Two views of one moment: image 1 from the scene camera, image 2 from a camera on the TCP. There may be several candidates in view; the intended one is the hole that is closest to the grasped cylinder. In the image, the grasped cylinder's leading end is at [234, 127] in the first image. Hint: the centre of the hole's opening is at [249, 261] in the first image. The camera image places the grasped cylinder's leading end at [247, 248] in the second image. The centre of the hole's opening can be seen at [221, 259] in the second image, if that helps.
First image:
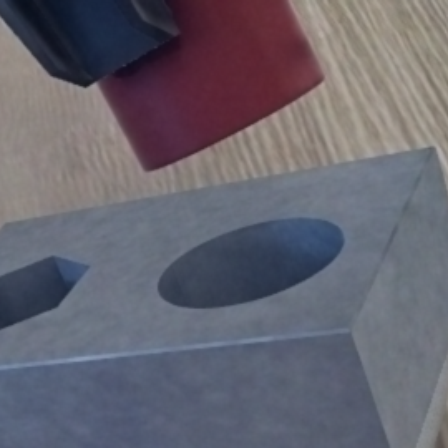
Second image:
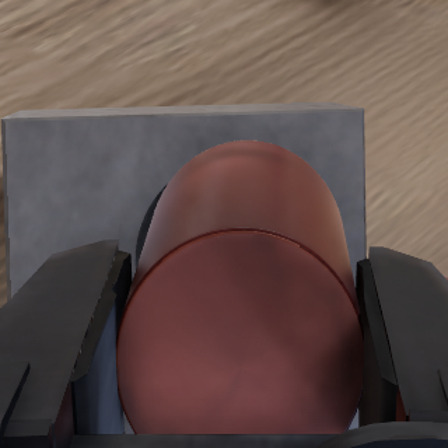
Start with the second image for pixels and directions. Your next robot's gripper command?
Swing the grasped cylinder's rear end 7° right and 13° toward the top of the picture, pivoting on its leading end. Shift the grasped cylinder 2 mm left and 8 mm toward the bottom of the picture. Then push it straight in.
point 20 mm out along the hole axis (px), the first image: [218, 178]
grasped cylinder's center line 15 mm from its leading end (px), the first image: [198, 58]
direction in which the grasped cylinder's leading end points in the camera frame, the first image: [0.47, 0.86, 0.22]
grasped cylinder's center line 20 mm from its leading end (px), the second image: [246, 299]
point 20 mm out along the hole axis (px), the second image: [231, 281]
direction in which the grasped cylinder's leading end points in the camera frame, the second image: [-0.02, -0.26, 0.97]
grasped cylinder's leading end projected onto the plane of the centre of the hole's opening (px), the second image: [229, 220]
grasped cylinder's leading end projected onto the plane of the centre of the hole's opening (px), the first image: [282, 260]

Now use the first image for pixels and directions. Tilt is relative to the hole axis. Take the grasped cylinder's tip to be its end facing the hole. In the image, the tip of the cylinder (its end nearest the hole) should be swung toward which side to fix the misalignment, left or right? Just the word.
left

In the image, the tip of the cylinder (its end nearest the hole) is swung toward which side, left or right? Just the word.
right
